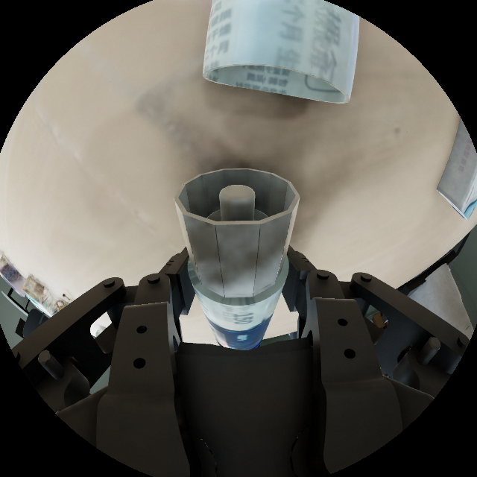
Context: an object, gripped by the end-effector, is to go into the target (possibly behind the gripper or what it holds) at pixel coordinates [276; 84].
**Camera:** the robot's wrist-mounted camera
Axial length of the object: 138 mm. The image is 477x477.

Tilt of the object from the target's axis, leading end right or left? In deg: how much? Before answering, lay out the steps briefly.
Leading end at (236,187)
50 mm back along its center line: (238,278)
If it were straight, that would be at (227,278)
The difference has a component of 10.2 px right
At about 1.93 px/mm, that's 10.2 / 1.93 = 5.3 mm
Its back end leans asin(5.3 / 50) = 6° that way, so its leading end points left
Final answer: 6 degrees left
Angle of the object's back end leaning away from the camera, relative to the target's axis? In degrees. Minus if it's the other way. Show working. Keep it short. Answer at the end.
Leading end at (236,187)
50 mm back along its center line: (238,278)
If it were straight, that would be at (227,278)
The difference has a component of 1.7 px farther from the camera
At about 1.56 px/mm, that's 1.7 / 1.56 = 1.1 mm
Its back end leans asin(1.1 / 50) = 1° that way, so its leading end points closer to the camera
Final answer: 1
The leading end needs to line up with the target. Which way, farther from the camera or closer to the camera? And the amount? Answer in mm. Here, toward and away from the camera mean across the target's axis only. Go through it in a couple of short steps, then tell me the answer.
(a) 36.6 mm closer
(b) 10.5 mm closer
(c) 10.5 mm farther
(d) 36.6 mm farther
Leading end at (236,187), target at (276,84)
Gap along the axis ≈ 36.1 mm
Pushed straight in, it lands at (249,74)
Its miss has a component of 6.3 px closer to the camera
Scale that way ≈ 0.6 px/mm
Offset = 6.3 / 0.6 = 10.5 mm
Final answer: c
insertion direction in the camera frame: [0.10, -0.75, -0.66]
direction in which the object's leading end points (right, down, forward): [-0.01, -0.74, -0.67]
